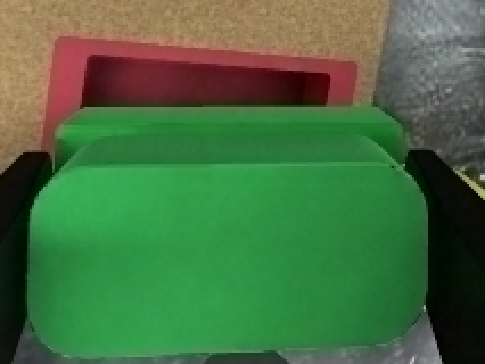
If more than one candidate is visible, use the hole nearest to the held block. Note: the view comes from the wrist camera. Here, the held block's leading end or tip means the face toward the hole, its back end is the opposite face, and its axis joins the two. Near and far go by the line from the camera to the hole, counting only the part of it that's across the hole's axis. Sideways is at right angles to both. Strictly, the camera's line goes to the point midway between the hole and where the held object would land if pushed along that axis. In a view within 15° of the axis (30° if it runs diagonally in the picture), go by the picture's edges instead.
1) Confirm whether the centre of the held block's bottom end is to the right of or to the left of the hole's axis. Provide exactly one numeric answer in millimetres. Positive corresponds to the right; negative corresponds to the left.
-0.7
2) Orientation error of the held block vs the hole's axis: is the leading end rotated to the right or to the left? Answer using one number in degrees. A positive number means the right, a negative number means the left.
7
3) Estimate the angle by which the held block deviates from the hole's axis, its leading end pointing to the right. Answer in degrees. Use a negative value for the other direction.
7
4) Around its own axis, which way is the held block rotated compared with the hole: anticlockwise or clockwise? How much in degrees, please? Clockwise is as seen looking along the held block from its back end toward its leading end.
7 degrees anticlockwise
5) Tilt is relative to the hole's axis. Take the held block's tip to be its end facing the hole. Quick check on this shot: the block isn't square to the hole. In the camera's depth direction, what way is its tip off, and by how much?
Away from the camera, 15°
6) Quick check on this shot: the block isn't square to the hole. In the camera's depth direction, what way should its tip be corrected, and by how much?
Toward the camera, 15°
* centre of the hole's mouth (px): (208, 125)
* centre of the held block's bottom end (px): (232, 181)
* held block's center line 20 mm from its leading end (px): (233, 214)
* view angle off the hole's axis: 24 degrees
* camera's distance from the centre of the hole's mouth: 16.3 cm
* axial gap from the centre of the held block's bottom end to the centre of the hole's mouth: 32.1 mm
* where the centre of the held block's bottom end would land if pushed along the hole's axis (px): (205, 125)
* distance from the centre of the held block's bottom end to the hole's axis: 0.9 mm
